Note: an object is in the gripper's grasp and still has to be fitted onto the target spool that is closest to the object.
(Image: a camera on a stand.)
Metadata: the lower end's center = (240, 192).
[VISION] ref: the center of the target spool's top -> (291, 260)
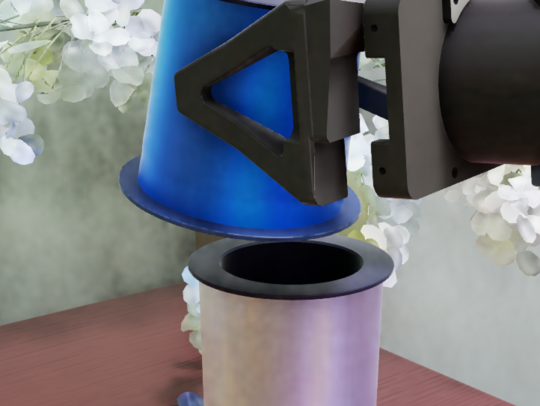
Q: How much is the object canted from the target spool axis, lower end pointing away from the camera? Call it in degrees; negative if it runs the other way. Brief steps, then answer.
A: If it were straight, the object would be seen about 75° from end-on
It's seen about 69° from end-on
Its upper end leans 75 - 69 = 6° nearer to the camera, so its lower end points further from the camera
Final answer: 6
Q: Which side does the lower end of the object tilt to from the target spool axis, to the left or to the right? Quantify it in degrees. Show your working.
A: Lower end at (240, 192)
50 mm back along its center line: (256, 71)
If it were straight, that would be at (239, 67)
The difference has a component of 17.1 px to the right
At about 2.61 px/mm, that's 17.1 / 2.61 = 6.6 mm
Its upper end leans asin(6.6 / 50) = 8° that way, so its lower end points to the left
Final answer: Left, 8°
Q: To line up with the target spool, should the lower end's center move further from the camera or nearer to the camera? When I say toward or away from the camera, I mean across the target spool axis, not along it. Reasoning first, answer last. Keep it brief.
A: Lower end at (240, 192), target spool at (291, 260)
Gap along the axis ≈ 34.7 mm
Pushed straight on, it lands at (241, 275)
Its miss has a component of 14.3 px nearer to the camera
Scale that way ≈ 0.77 px/mm
Offset = 14.3 / 0.77 = 18.6 mm
Final answer: Further
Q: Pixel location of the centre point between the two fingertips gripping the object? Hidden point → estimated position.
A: (245, 77)
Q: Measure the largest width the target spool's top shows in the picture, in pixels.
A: 206 px
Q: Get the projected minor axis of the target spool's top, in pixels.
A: 65 px
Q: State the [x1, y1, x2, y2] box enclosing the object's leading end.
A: [118, 150, 359, 242]
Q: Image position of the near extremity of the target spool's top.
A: (293, 295)
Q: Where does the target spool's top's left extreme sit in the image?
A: (187, 260)
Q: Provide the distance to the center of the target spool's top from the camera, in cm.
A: 54.9 cm
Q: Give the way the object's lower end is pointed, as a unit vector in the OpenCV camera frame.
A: [-0.15, 0.90, 0.41]
